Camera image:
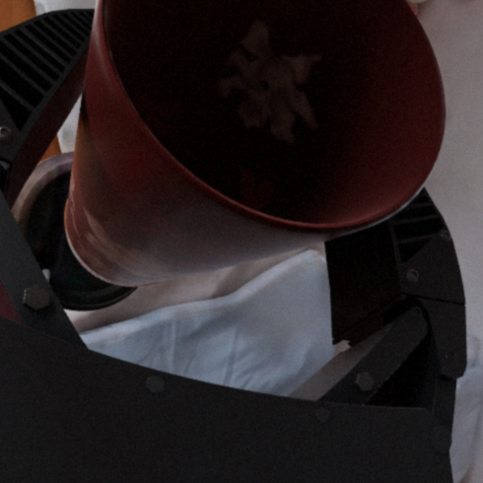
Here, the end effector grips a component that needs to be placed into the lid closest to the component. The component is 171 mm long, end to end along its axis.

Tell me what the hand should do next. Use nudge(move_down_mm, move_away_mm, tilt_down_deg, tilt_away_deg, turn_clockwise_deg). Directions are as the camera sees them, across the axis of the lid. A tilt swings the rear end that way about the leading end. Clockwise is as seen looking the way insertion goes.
nudge(6.8, -11.3, 13, 14, 0)
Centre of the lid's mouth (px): (91, 232)
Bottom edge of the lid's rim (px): (82, 296)
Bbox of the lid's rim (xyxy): [26, 168, 150, 296]
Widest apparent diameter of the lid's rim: 128 px
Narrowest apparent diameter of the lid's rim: 122 px
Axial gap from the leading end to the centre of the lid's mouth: 21.1 mm
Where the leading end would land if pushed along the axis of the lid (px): (112, 223)
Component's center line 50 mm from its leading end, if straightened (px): (177, 229)
